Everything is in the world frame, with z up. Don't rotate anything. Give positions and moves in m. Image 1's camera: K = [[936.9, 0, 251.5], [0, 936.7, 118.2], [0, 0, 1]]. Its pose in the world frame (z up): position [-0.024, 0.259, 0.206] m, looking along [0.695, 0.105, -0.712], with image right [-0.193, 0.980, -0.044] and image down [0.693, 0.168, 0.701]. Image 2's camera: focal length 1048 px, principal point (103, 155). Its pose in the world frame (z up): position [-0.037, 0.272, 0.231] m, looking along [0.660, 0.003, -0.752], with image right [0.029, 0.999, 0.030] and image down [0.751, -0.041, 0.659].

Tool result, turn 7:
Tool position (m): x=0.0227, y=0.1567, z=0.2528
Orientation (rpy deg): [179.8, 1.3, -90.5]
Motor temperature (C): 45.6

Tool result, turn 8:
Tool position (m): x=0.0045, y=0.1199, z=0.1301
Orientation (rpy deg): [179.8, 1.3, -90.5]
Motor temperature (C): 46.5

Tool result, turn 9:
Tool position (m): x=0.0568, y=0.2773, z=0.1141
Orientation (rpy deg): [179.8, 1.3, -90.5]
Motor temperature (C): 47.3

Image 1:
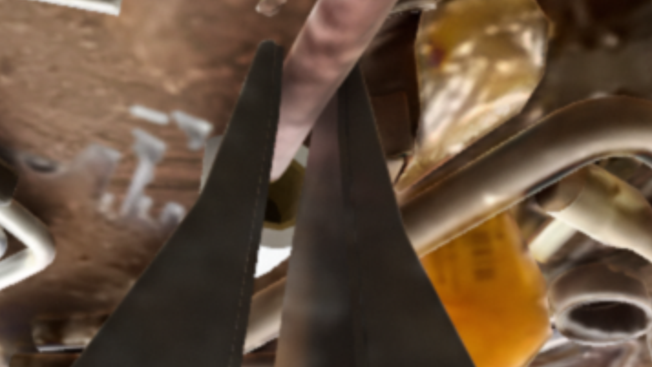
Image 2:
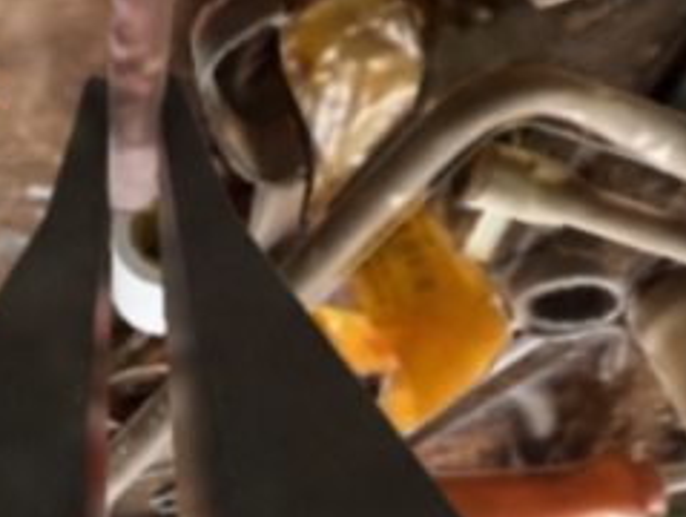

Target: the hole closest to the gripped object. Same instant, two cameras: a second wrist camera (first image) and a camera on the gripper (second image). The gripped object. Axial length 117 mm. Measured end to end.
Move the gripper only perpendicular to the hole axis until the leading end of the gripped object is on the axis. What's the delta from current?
x=-0.0020, y=0.0082, z=-0.0037
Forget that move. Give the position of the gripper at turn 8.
x=0.0045, y=0.1199, z=0.1301
